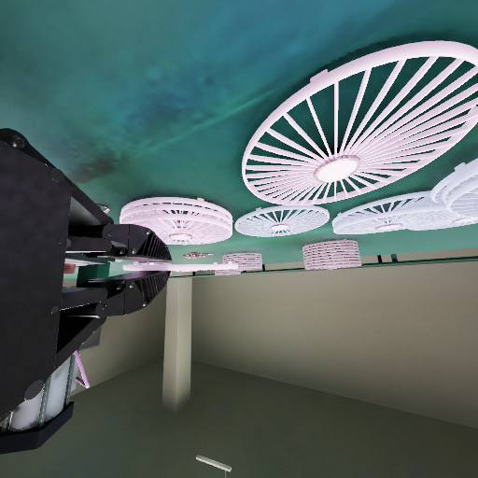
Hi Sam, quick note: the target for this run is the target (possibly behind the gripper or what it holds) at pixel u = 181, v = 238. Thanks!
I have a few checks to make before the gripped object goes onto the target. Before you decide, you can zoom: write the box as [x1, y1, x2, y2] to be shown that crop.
[90, 150, 260, 320]
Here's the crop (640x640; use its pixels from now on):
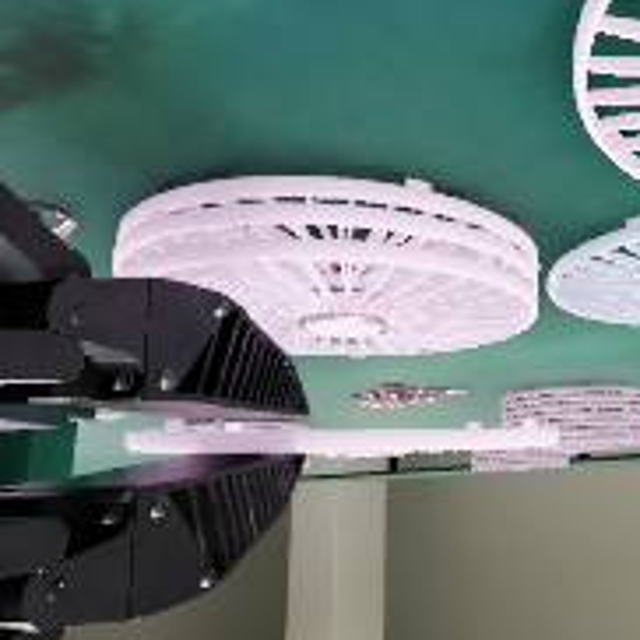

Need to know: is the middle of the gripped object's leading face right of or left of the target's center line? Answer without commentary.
right

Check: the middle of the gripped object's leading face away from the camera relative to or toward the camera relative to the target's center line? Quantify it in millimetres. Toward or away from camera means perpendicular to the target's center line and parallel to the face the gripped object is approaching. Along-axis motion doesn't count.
Unclear from this view: probably between 7.0 mm toward and 16.0 mm away. A closer look or another angle would help.

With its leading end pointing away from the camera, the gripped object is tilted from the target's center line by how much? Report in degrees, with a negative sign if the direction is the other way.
-5

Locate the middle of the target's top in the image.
(345, 330)

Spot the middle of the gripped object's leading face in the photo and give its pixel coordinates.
(362, 421)

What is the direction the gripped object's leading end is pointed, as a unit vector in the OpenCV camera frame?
[-0.01, -0.99, 0.14]

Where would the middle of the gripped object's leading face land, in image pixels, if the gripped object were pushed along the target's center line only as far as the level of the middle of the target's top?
(364, 330)
